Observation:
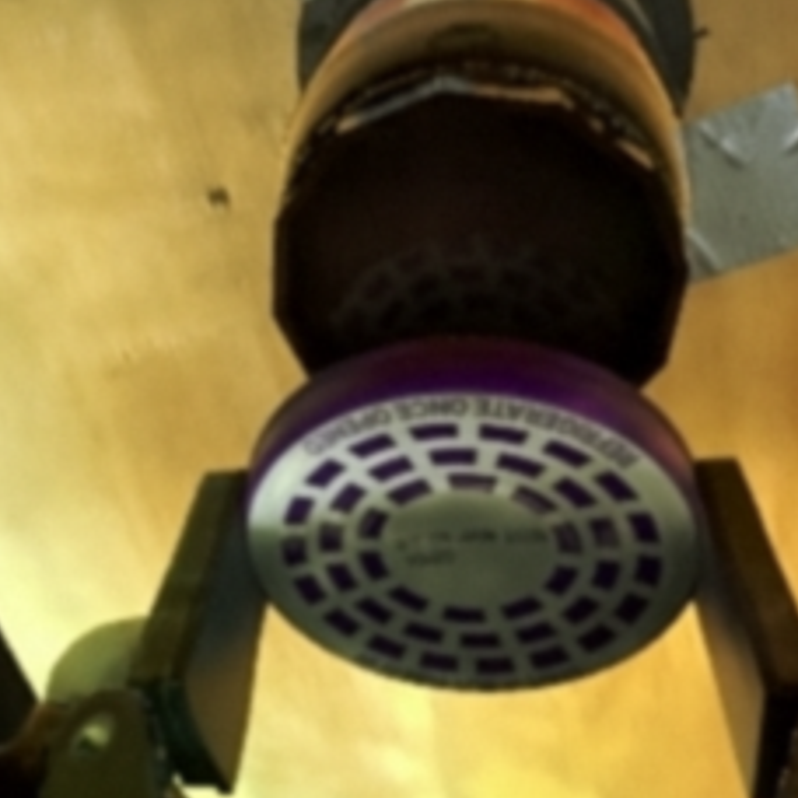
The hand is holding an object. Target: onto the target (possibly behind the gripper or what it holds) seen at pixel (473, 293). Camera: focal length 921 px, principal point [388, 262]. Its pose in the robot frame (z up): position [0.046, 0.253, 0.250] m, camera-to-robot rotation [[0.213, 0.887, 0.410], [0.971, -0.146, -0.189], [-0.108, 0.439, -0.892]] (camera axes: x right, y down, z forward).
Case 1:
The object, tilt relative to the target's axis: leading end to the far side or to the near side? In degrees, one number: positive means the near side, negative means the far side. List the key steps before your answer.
Leading end at [469, 510]
10 mm back along its center line: [467, 566]
If it were straight, that would be at [466, 559]
The difference has a component of 7.1 px to the far side
At about 5.44 px/mm, that's 7.1 / 5.44 = 1.3 mm
Its rear end leans asin(1.3 / 10) = 7° that way, so its leading end points to the near side
=> 7
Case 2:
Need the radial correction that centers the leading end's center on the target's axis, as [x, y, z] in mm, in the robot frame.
[-30.7, 5.9, 0.0]
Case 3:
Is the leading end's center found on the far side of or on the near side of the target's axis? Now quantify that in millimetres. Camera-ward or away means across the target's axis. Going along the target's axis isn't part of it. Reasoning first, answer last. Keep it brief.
Leading end at [469, 510], target at [473, 293]
Gap along the axis ≈ 9.4 mm
Pushed straight on, it lands at [470, 469]
Its miss has a component of 175.3 px to the far side
Scale that way ≈ 5.61 px/mm
Offset = 175.3 / 5.61 = 31.2 mm
=> 31.2 mm to the far side
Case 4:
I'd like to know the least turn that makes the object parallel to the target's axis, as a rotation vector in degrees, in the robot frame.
[-1, -8, 0]
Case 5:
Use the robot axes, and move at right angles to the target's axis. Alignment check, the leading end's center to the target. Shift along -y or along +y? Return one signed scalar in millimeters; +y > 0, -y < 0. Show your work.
Move right ≈ -0.9 mm, along [0.21, 0.98, 0.00]
Move to the far side ≈ -31.3 mm, along [0.98, -0.21, 0.00]
y: -0.9 × 0.98 + -31.3 × -0.21 = 5.7 mm
=> 5.7
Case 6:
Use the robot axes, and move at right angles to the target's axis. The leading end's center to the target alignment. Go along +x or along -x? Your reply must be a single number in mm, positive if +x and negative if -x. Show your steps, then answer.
Move right ≈ -0.9 mm, along [0.21, 0.98, 0.00]
Move to the far side ≈ -31.3 mm, along [0.98, -0.21, 0.00]
x: -0.9 × 0.21 + -31.3 × 0.98 = -30.9 mm
=> -30.9
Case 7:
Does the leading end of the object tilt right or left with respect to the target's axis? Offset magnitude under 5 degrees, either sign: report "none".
none
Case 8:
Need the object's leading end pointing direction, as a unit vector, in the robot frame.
[-0.13, 0.01, -0.99]
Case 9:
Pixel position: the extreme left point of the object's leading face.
[248, 496]
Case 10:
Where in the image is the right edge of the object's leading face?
[698, 524]
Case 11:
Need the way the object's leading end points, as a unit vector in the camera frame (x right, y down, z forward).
[0.09, -0.55, 0.83]
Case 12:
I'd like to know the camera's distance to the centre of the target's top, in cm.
13.2 cm
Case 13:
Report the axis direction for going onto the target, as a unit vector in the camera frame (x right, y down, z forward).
[0.11, -0.44, 0.89]
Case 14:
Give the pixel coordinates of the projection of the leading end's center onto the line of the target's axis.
[471, 326]
